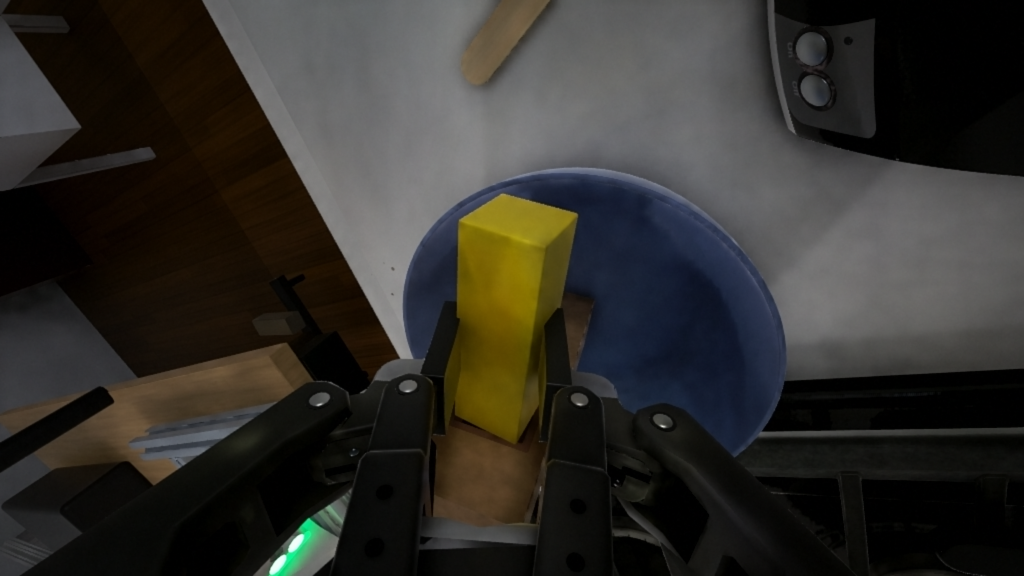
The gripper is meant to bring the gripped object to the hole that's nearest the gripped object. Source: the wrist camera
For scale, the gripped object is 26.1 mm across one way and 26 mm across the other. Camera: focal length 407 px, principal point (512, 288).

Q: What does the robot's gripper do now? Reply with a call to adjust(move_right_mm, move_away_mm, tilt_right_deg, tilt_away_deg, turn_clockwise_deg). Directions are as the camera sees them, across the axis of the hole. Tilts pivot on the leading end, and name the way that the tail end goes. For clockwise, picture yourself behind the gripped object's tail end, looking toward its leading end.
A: adjust(-0.2, 1.9, 0, 2, -7)
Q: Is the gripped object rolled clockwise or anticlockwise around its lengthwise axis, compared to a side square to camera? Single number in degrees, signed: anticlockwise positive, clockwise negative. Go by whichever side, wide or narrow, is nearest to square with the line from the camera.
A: -23
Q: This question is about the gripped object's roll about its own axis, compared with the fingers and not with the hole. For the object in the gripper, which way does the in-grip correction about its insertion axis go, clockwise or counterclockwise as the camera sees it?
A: counterclockwise
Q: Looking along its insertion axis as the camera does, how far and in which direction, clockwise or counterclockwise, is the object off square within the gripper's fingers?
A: It's 24° clockwise off square in the fingers.
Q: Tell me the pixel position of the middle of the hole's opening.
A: (500, 404)
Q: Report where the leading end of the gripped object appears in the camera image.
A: (500, 406)
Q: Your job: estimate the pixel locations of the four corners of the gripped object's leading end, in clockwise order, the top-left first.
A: (487, 372), (543, 397), (515, 445), (454, 415)
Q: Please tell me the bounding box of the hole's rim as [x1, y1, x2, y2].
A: [452, 372, 542, 444]
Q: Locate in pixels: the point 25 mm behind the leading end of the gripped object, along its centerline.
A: (505, 359)
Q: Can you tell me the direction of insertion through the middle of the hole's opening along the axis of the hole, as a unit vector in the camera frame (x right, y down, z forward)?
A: [-0.09, 0.85, 0.52]
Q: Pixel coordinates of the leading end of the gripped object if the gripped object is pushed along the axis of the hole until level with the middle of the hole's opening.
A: (500, 408)
